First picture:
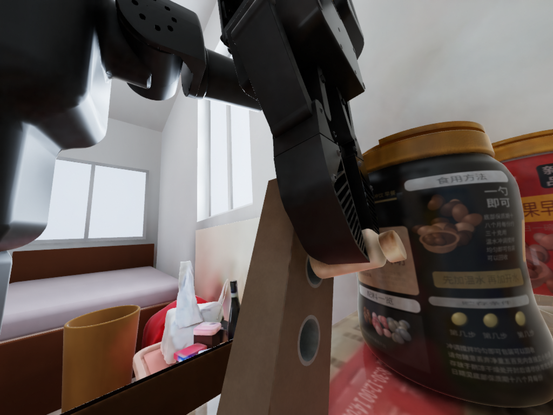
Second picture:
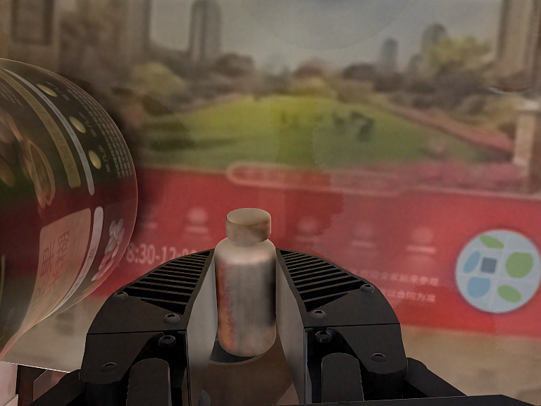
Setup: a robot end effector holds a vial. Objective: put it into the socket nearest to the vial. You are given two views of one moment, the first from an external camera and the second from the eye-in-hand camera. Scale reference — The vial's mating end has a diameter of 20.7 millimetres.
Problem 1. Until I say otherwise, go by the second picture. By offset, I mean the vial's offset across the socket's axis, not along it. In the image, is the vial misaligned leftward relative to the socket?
No
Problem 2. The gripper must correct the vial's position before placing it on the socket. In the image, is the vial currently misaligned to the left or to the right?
To the right
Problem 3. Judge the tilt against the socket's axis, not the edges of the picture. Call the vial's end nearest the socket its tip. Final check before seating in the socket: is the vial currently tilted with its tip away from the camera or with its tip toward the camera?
It is tilted with its tip 14° away from the camera.
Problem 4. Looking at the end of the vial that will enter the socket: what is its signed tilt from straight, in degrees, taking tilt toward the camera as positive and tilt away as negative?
-14°
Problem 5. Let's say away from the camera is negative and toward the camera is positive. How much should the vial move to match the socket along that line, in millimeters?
-5.2 mm
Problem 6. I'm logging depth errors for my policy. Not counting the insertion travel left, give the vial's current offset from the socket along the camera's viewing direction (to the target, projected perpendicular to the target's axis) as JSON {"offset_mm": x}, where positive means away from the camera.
{"offset_mm": -5.2}
